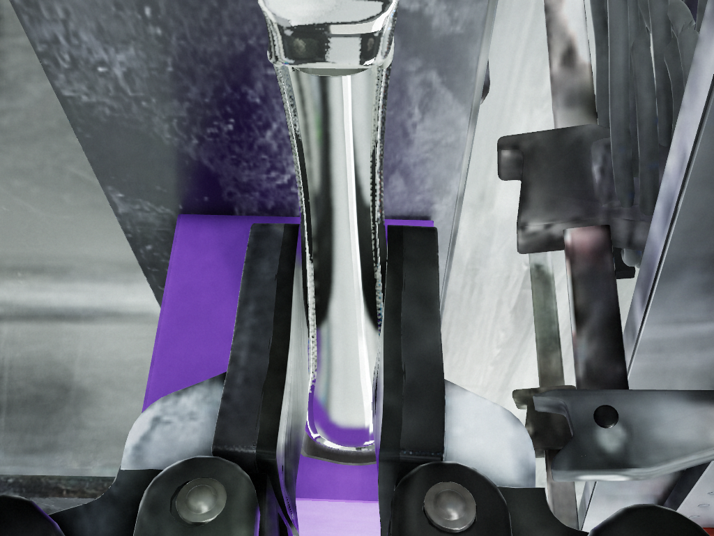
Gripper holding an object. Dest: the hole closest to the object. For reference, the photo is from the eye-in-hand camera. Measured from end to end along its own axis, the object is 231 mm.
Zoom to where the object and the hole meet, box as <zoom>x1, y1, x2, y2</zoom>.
<zoom>220, 290, 460, 530</zoom>
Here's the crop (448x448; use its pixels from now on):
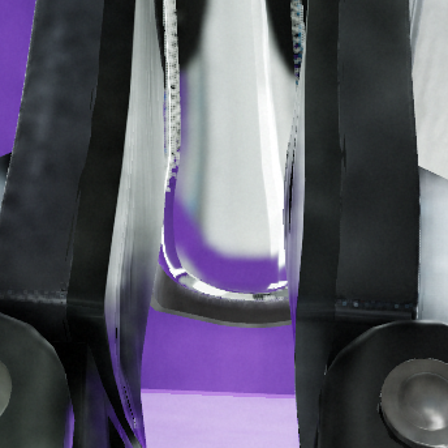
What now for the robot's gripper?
It's lined up and straight, so slide it straight in.
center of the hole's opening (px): (250, 275)
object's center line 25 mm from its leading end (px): (245, 182)
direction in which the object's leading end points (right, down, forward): [0.01, 0.52, 0.86]
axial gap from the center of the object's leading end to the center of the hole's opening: 1.9 mm
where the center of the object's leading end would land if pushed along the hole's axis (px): (250, 275)
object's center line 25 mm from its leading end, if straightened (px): (243, 188)
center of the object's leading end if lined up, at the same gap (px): (249, 269)
